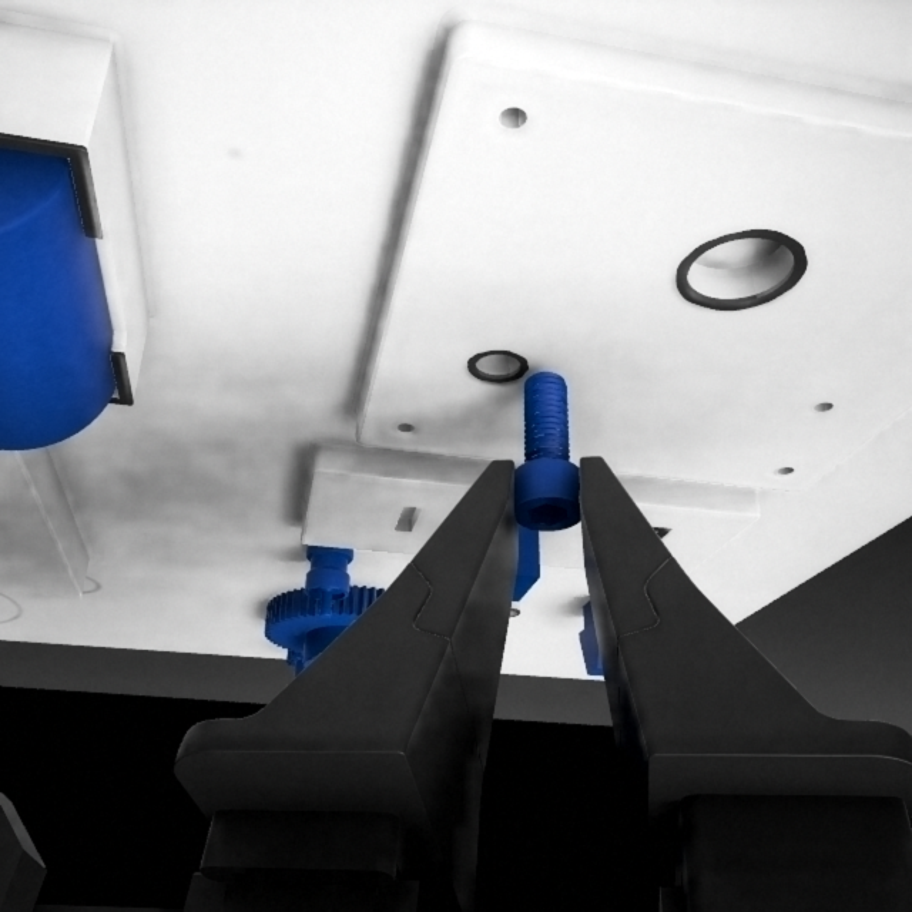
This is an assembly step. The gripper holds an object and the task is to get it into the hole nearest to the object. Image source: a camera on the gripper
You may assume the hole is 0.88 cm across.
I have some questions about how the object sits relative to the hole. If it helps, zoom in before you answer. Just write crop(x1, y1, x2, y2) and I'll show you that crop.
crop(380, 290, 670, 580)
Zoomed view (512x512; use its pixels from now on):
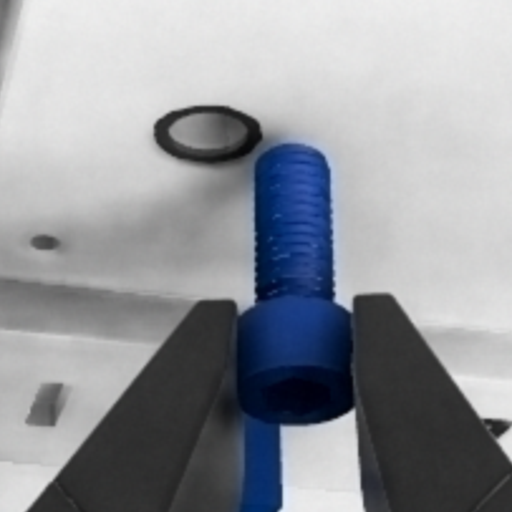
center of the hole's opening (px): [207, 134]
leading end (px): [291, 166]
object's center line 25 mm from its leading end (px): [296, 368]
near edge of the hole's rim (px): [206, 112]
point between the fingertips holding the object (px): [309, 317]
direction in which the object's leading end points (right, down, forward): [0.03, -0.84, 0.54]
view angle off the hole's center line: 58°
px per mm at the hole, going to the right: 9.1
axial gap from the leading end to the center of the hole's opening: 4.8 mm
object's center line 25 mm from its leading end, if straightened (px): [298, 379]
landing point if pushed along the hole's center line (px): [290, 128]
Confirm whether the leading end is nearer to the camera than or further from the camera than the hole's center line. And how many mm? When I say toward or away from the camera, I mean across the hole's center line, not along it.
nearer, 0.8 mm
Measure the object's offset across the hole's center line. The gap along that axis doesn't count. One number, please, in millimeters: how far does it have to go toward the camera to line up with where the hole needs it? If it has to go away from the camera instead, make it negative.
-0.8 mm
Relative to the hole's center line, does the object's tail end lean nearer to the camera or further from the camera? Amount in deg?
nearer, 6°
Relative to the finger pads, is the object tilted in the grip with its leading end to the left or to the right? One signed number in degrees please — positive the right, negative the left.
-1
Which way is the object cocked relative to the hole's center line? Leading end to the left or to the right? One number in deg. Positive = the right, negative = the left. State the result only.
1
